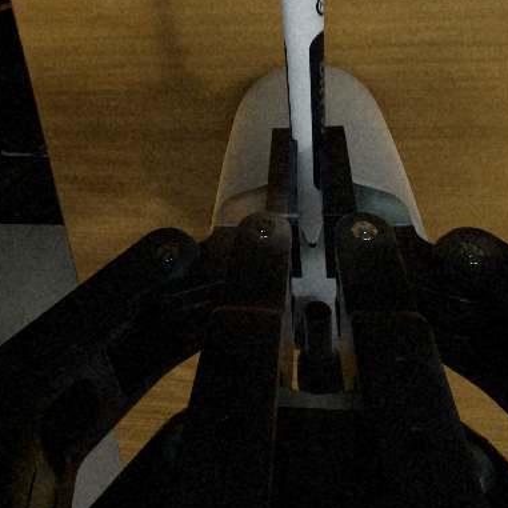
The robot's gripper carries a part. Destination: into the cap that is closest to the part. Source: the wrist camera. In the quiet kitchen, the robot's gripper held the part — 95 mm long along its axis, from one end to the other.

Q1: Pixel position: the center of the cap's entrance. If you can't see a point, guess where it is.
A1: (317, 310)
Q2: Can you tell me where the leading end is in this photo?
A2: (312, 248)
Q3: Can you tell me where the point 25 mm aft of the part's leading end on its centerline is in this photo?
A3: (310, 189)
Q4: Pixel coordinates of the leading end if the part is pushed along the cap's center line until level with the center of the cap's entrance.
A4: (316, 310)
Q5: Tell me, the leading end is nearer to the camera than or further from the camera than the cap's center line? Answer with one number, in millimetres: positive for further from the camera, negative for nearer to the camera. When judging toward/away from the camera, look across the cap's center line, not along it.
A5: +0.1
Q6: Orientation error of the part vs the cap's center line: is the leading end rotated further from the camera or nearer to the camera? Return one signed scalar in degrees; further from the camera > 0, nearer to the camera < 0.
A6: +7
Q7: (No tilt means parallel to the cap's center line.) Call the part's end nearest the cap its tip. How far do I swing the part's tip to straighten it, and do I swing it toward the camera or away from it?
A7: 7°, toward the camera
